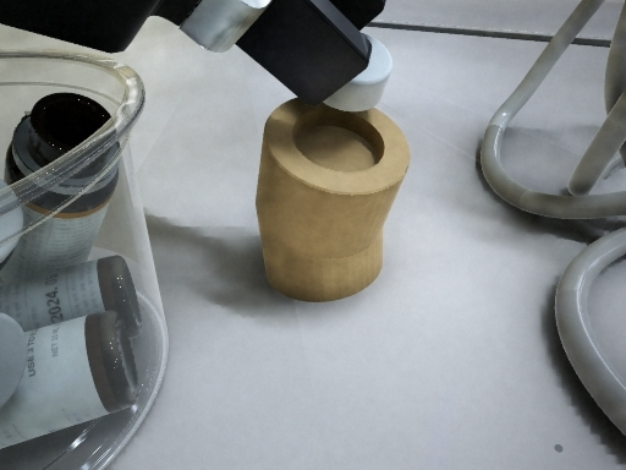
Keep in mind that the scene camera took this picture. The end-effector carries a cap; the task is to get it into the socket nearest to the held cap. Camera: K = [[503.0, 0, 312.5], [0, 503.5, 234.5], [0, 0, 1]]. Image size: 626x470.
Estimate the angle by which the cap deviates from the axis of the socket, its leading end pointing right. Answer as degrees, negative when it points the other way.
-1
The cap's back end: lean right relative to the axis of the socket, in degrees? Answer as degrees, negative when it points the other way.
1
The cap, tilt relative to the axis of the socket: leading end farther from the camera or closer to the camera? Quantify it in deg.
7° farther
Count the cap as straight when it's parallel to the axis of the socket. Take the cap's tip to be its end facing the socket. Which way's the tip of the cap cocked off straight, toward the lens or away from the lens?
Away
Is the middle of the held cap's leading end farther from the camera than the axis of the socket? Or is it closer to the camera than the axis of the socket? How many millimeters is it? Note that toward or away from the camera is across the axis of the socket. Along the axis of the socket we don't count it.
14 mm farther
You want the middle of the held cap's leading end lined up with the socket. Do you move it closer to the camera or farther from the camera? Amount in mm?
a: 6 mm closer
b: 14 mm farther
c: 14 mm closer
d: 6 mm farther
c
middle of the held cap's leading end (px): (345, 84)
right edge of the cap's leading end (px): (383, 94)
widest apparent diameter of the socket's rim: 94 px
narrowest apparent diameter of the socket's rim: 60 px
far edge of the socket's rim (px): (345, 111)
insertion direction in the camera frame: [-0.17, 0.62, 0.76]
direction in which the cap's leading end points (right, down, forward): [-0.16, 0.53, 0.83]
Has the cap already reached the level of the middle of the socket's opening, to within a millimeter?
no
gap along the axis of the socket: 8 mm
